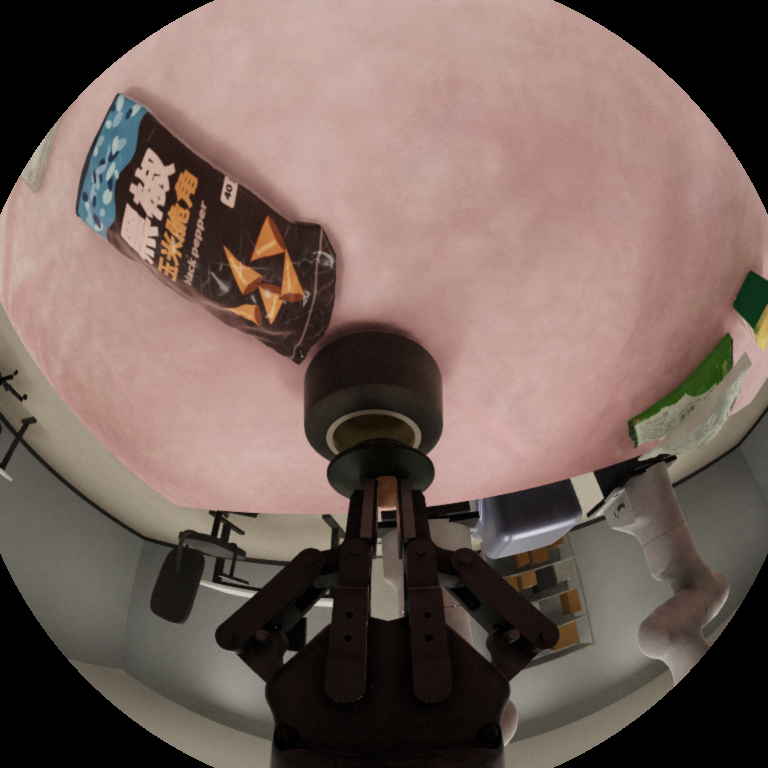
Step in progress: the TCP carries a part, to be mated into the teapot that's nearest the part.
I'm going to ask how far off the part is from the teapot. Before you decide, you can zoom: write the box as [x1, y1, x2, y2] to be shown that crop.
[270, 370, 450, 550]
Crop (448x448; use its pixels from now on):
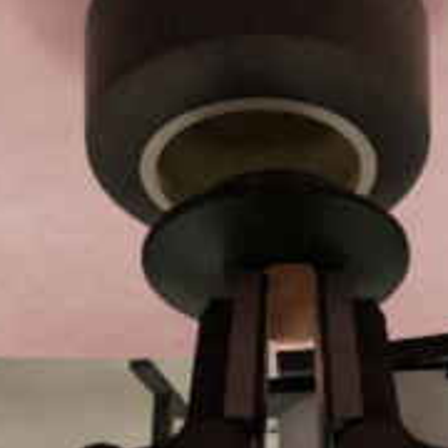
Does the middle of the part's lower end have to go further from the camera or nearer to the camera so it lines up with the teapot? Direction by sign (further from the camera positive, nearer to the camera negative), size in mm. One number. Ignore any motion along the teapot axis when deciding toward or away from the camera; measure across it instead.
-0.8
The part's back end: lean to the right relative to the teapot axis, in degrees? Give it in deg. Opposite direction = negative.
-1
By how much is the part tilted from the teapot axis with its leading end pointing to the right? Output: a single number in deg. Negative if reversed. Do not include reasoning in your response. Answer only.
1
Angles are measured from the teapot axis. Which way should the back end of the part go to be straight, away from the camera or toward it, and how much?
Away from the camera, 5 degrees.
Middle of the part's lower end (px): (275, 226)
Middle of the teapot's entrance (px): (258, 177)
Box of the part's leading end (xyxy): [186, 167, 364, 274]
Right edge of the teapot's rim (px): (362, 174)
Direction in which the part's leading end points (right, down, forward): [-0.02, -0.62, 0.79]
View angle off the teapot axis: 54°
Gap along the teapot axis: 13.6 mm
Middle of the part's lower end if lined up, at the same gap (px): (259, 224)
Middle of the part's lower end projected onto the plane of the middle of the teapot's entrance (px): (273, 179)
